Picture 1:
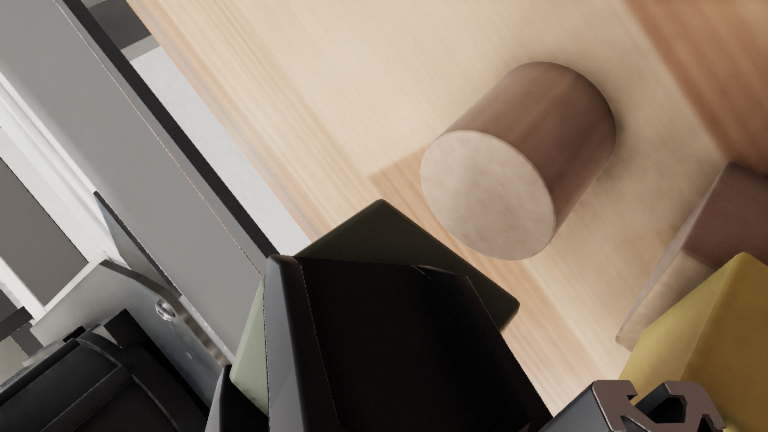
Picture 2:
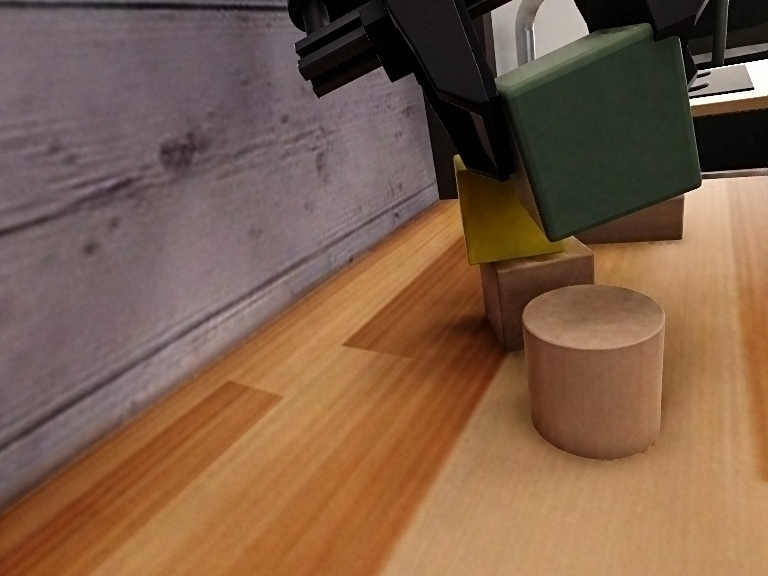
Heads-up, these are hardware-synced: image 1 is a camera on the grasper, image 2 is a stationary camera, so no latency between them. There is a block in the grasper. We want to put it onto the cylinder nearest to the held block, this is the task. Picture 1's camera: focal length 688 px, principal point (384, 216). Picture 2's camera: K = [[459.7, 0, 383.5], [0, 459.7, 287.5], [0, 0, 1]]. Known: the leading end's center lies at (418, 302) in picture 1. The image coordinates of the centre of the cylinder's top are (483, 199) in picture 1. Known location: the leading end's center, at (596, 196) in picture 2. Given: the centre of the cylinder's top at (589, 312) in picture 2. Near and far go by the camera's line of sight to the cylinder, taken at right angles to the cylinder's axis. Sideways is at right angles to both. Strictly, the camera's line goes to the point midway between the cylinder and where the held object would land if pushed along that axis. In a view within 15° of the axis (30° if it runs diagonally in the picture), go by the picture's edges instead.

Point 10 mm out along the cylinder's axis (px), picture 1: (455, 230)
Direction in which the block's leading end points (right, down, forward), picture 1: [0.54, -0.40, 0.74]
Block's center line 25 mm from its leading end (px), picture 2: (564, 71)
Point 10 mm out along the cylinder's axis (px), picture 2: (588, 270)
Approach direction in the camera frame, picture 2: [0.20, 0.90, 0.40]
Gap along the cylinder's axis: 25 mm
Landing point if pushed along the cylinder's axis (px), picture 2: (598, 303)
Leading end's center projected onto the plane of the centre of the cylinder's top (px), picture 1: (491, 218)
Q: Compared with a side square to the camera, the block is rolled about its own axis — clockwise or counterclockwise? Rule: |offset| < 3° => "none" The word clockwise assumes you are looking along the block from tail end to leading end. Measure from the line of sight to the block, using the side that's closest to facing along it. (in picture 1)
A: Counterclockwise
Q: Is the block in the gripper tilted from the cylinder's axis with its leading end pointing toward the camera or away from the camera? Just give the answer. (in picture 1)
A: Away
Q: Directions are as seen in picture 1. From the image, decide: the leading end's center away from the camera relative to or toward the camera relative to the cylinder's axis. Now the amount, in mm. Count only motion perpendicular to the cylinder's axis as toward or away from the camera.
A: Away, 2 mm
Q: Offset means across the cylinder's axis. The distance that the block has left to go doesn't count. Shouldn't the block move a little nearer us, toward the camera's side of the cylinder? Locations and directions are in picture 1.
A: Yes
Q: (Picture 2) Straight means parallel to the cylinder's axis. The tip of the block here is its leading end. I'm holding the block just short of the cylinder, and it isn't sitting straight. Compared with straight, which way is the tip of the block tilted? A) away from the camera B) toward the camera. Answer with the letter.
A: A
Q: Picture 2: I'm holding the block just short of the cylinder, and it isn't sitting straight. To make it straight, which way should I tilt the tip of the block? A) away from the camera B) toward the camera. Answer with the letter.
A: B
